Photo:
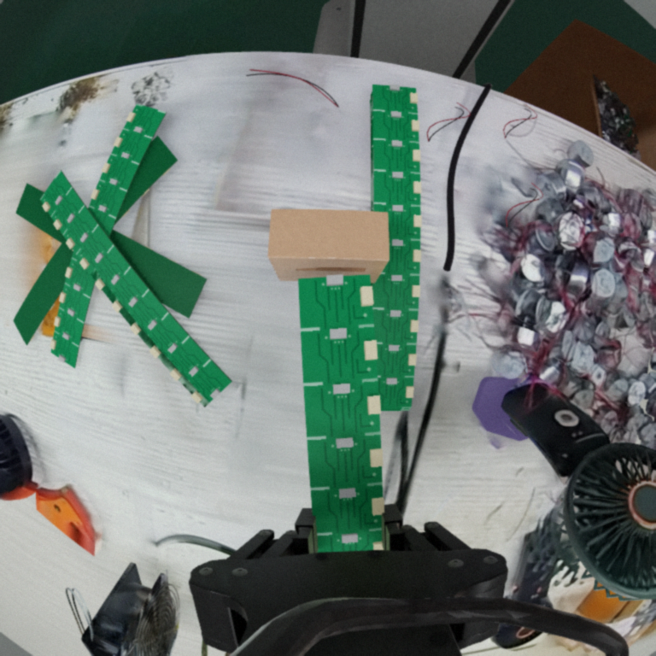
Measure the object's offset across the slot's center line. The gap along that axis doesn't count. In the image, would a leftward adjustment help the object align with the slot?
Yes
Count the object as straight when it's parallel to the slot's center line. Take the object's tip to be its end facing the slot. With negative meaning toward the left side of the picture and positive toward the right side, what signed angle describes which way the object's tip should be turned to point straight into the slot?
+5°
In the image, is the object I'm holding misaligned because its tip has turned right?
No
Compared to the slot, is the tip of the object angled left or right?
Left.
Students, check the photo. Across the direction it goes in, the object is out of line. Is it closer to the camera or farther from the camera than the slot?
Closer
